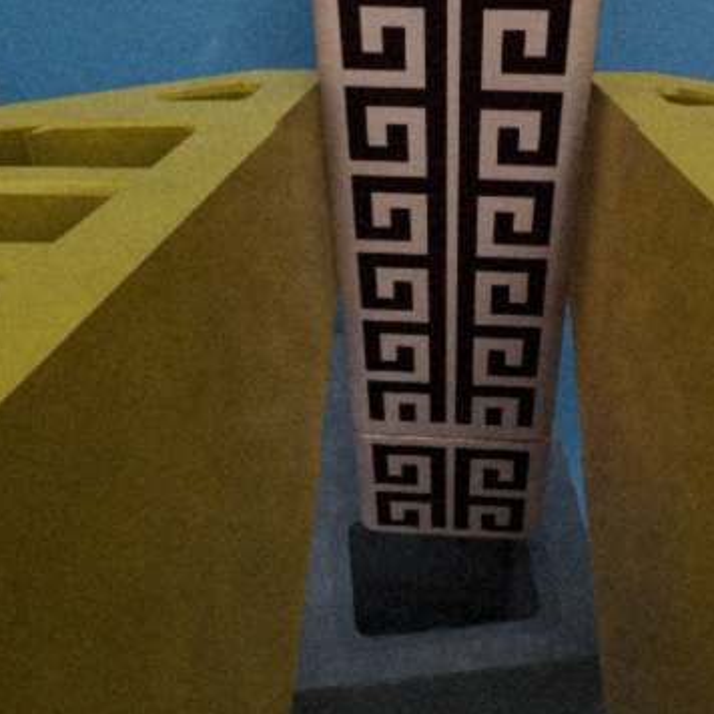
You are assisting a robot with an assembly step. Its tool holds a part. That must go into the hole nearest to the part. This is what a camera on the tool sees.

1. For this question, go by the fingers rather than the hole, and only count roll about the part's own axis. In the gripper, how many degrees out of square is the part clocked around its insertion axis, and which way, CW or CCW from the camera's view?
3° CW
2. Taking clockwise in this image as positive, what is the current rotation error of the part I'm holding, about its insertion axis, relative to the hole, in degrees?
+11°
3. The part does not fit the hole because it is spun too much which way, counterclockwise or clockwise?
clockwise
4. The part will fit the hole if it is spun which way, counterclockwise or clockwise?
counterclockwise
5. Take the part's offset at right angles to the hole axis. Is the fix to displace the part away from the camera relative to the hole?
Yes
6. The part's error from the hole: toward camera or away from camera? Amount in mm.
Toward camera, 2 mm.
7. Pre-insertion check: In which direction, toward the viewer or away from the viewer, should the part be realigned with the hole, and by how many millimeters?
Away from the viewer, 2 mm
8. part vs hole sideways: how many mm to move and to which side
1 mm, left
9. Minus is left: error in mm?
1 mm
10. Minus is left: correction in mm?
-1 mm
